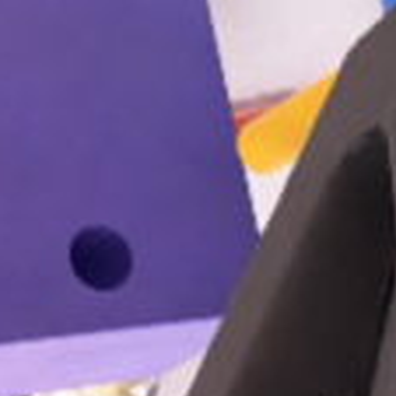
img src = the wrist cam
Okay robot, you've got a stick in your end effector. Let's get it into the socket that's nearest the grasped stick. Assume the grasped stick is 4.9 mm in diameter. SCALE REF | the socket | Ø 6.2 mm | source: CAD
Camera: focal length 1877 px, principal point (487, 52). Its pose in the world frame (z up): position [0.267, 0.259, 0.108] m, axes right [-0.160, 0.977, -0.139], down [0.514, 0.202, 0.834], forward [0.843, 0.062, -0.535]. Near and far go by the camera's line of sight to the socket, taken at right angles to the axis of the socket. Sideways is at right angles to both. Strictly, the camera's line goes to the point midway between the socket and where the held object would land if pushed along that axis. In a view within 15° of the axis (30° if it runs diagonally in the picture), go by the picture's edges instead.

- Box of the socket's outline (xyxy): [69, 225, 132, 291]
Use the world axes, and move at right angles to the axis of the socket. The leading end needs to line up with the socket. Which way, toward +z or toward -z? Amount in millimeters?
+z, 6.1 mm
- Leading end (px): (260, 149)
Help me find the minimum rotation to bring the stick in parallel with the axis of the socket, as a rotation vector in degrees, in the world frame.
[-2, -4, 0]
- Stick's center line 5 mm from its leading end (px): (289, 132)
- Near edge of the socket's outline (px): (75, 275)
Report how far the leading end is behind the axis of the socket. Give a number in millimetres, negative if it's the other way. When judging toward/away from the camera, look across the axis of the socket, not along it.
+7.5
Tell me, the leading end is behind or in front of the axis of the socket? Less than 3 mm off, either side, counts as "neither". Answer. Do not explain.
Behind
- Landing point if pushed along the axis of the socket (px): (161, 216)
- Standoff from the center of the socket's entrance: 18.6 mm
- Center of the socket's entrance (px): (101, 258)
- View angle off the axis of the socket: 30 degrees
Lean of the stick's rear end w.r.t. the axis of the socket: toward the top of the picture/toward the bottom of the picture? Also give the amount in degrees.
Down, 2 degrees
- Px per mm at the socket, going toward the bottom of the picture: 11.2
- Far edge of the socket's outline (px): (126, 241)
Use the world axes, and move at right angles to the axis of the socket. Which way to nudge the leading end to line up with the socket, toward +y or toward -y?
-y
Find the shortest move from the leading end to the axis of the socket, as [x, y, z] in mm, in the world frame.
[-2.0, -4.0, 6.1]
